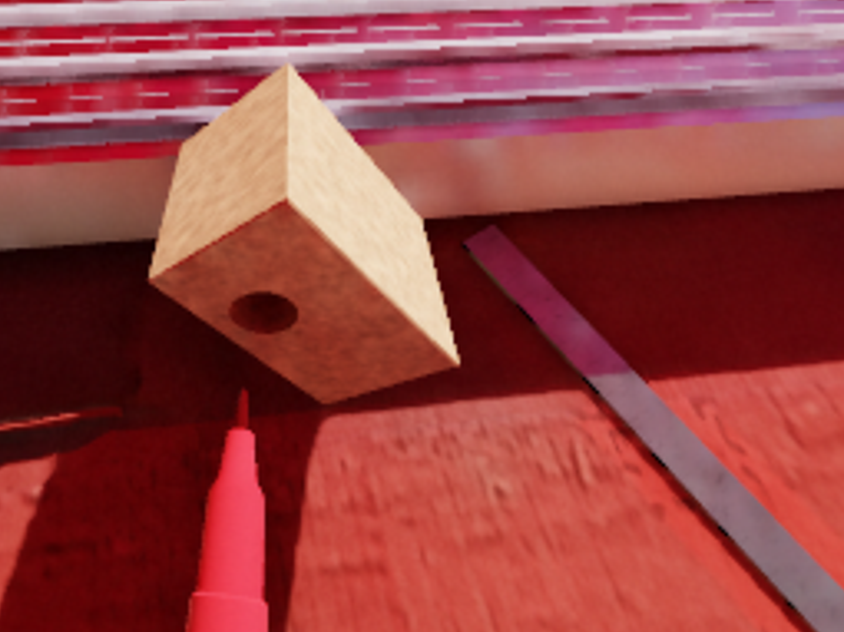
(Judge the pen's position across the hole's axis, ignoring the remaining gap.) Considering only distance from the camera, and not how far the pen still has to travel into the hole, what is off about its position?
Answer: It is too close to the camera

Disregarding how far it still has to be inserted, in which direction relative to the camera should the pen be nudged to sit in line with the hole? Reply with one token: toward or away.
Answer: away

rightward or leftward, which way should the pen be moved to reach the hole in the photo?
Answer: rightward

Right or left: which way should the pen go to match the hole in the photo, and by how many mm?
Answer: Right, 3.1 mm

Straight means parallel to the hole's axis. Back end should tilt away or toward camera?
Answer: toward

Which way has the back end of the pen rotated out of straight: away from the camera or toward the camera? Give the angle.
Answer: Away from the camera, 5.2°
